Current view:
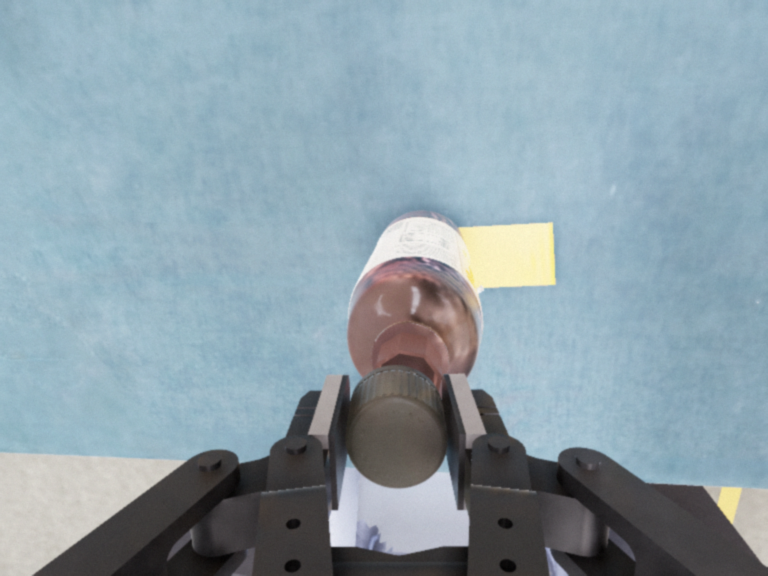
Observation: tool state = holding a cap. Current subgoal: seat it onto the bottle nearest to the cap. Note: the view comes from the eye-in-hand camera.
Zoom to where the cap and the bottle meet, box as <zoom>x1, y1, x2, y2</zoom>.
<zoom>300, 260, 490, 450</zoom>
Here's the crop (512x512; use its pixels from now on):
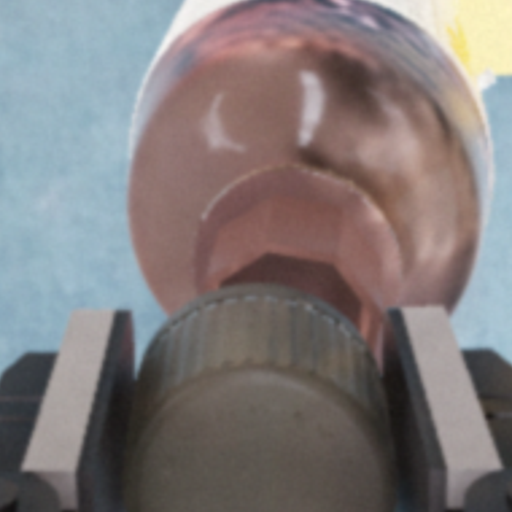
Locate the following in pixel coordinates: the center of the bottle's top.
[287, 328]
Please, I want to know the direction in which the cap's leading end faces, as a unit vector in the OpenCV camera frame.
[0.02, -0.26, 0.96]
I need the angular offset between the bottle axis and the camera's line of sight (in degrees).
28°
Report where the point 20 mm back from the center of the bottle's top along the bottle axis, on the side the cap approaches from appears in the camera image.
[278, 409]
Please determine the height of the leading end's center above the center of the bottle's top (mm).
19.7 mm
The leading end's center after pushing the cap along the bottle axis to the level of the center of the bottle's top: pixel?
[270, 324]
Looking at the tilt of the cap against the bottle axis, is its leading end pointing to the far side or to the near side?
Far side
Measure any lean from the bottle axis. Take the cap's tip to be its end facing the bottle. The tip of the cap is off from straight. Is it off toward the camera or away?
away
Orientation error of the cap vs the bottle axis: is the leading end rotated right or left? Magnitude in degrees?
Left, 4°
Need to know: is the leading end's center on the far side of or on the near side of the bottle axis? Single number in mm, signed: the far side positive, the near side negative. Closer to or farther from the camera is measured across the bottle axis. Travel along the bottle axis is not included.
-0.3
